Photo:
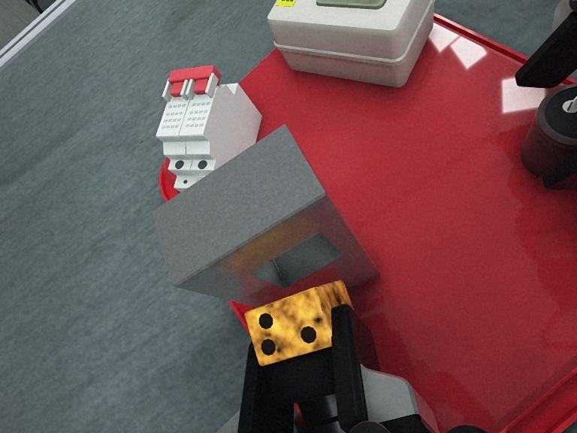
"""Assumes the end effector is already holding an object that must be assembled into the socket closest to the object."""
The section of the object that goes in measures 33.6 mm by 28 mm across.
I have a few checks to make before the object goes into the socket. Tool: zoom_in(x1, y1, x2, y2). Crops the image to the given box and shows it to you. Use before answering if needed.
zoom_in(160, 123, 470, 433)
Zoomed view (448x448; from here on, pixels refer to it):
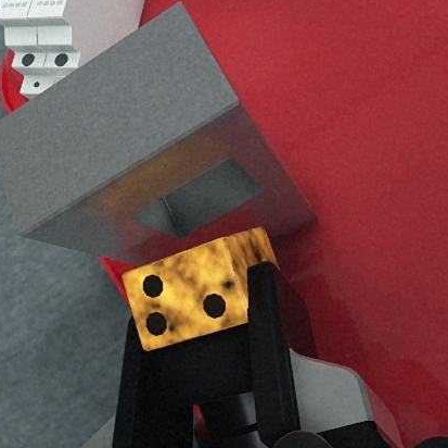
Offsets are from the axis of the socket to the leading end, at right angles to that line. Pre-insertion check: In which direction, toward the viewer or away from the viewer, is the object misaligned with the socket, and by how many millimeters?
Away from the viewer, 1.3 mm
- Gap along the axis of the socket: 9.9 mm
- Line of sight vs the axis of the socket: 70°
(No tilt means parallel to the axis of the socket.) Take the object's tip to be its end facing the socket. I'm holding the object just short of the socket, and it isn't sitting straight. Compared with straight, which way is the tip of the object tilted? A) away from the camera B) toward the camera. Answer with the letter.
B
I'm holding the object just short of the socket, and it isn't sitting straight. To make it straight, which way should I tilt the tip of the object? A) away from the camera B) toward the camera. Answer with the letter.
A
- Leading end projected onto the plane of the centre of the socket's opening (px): (182, 214)
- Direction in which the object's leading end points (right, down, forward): [-0.32, -0.92, 0.24]
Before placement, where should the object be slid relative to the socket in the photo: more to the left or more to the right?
It should be slid more to the right.
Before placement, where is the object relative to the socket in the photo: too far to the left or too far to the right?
It's too far to the left.
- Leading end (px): (197, 247)
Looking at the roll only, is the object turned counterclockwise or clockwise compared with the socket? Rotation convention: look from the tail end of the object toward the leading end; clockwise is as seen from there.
Counterclockwise
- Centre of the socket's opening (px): (202, 202)
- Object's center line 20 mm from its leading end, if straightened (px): (231, 323)
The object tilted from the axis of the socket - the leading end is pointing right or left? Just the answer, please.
Right
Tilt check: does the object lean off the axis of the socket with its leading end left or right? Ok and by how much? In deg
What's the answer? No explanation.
6° right
